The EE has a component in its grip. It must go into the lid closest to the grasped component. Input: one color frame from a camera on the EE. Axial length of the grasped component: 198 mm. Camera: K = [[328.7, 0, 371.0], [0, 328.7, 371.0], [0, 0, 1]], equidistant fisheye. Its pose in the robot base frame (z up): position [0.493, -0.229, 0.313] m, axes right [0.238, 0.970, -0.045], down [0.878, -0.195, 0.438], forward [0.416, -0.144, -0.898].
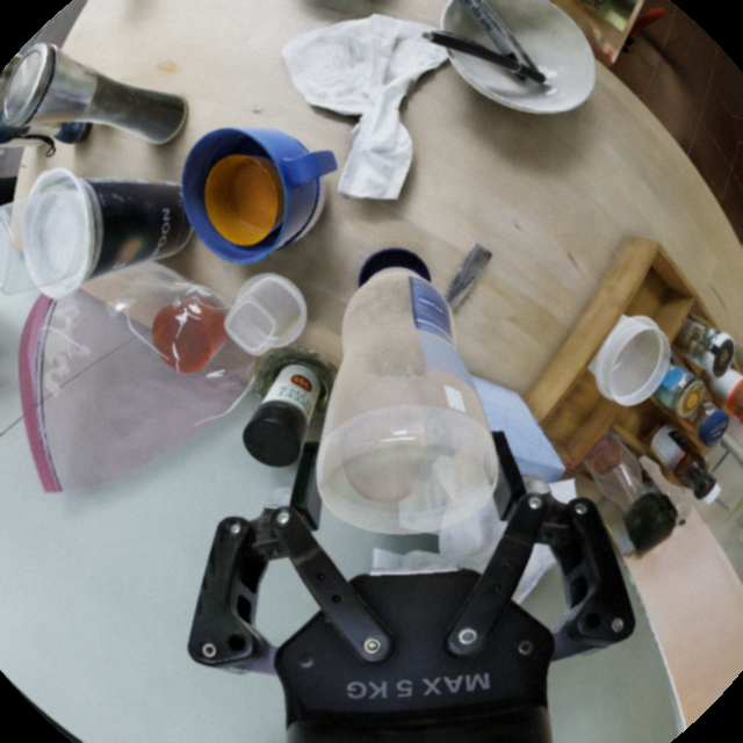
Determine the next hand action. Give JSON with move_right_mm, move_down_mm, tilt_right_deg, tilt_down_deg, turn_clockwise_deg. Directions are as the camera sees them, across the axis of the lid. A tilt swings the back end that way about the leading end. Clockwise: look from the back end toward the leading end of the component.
{"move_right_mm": -1.3, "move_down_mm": -12.2, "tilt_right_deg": -1, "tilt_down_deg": -12, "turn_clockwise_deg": 0}
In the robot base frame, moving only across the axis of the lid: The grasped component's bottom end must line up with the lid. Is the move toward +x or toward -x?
-x
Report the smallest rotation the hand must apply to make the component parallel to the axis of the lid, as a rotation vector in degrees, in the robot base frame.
[-2, -12, 0]
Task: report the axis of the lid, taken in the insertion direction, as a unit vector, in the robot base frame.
[0.00, 0.00, -1.00]
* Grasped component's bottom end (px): (396, 299)
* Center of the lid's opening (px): (394, 284)
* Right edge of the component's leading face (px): (430, 299)
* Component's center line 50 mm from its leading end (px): (398, 326)
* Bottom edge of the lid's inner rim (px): (393, 317)
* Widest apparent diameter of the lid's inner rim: 69 px
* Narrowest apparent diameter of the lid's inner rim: 66 px
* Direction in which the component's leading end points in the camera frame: [0.03, -0.61, 0.79]
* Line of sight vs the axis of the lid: 10.8 degrees
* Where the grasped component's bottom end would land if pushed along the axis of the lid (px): (395, 297)
